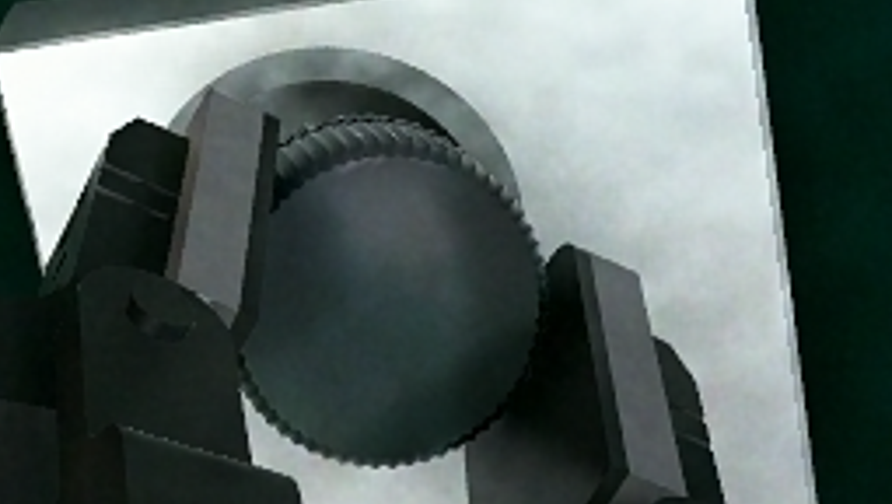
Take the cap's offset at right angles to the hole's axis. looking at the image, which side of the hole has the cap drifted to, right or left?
right
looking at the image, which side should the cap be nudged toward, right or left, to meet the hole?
left
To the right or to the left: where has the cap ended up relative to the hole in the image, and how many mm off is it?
To the right, 3 mm
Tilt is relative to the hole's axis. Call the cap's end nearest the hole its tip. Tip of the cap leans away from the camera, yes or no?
Yes
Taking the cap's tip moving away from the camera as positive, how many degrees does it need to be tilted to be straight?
-17°
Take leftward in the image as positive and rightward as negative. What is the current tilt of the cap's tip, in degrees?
10°
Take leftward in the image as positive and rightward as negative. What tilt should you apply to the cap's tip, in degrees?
-10°
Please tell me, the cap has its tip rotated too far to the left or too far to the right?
Too far to the left.
